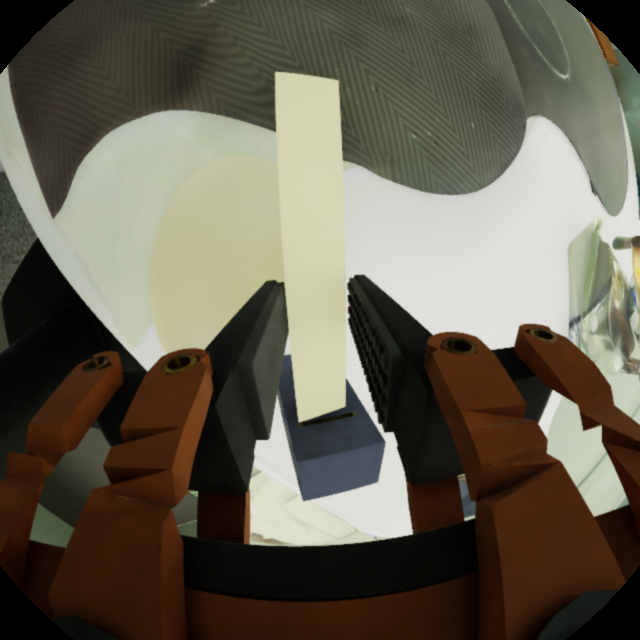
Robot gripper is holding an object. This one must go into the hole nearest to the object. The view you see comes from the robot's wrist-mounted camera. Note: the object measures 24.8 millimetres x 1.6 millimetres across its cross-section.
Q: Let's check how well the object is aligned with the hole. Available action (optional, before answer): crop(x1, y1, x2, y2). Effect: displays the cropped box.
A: crop(230, 240, 450, 460)
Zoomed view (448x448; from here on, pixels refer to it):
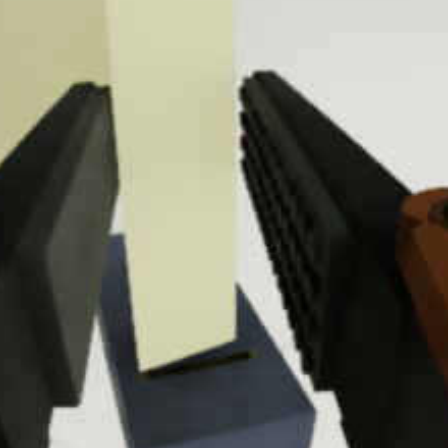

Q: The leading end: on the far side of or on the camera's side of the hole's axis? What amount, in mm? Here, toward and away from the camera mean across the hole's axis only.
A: 0 mm

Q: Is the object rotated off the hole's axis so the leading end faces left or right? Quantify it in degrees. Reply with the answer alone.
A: 0 degrees

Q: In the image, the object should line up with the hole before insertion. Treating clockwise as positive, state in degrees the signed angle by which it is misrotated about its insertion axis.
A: -11°

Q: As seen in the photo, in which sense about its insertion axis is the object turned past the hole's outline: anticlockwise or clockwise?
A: anticlockwise

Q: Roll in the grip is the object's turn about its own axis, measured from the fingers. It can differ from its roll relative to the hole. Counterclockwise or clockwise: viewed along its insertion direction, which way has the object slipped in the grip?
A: It has slipped counterclockwise in the grip.

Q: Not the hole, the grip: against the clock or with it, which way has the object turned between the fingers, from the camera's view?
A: against
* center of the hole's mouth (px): [199, 365]
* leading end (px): [188, 354]
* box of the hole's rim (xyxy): [145, 351, 252, 379]
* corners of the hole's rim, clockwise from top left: [145, 371], [248, 351], [252, 358], [147, 379]
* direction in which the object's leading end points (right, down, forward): [0.04, 0.92, 0.38]
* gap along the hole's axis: 3 mm
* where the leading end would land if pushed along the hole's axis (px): [188, 365]
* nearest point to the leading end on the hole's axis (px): [199, 355]
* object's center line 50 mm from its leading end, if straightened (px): [181, 161]
